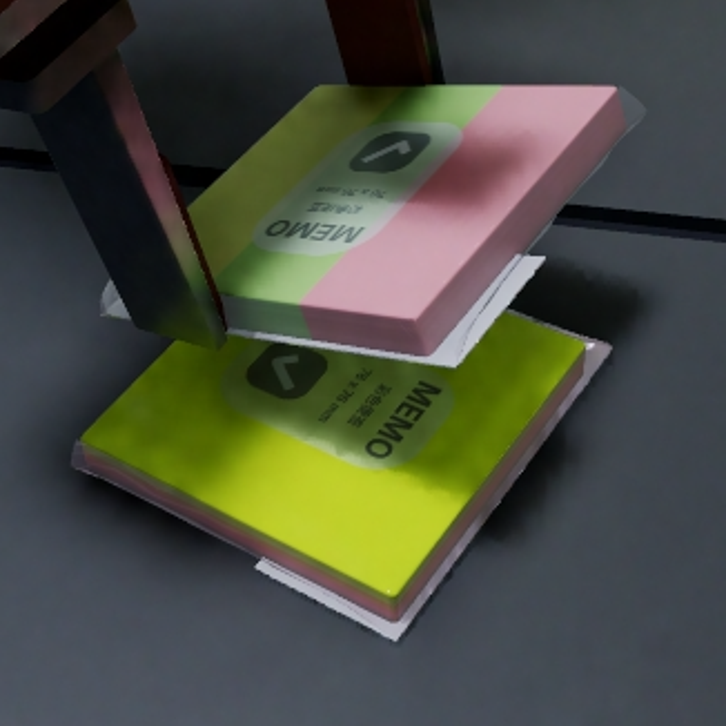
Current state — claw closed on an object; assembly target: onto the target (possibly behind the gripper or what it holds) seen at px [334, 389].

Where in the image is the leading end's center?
[372, 227]
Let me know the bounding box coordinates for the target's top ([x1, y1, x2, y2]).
[73, 223, 594, 601]
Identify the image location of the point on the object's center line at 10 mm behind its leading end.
[357, 186]
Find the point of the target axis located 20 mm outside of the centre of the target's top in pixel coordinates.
[329, 320]
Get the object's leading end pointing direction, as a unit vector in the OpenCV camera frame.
[0.36, 0.78, 0.51]
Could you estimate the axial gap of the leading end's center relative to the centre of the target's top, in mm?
26.8
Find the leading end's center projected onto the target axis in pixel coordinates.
[327, 295]
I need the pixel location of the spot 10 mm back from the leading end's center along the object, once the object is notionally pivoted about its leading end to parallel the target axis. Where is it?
[370, 189]
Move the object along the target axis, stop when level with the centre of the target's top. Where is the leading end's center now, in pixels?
[376, 320]
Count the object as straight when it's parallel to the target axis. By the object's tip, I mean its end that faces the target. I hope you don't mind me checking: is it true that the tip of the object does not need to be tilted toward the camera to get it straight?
Yes
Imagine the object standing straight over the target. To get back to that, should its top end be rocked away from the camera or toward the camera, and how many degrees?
Toward the camera, 10 degrees.
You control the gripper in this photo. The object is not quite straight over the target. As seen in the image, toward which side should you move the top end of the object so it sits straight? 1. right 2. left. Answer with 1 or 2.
1
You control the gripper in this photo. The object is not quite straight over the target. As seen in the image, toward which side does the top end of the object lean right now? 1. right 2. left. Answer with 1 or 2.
2
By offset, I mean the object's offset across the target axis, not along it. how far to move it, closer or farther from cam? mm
closer, 19.9 mm
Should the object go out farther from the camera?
No
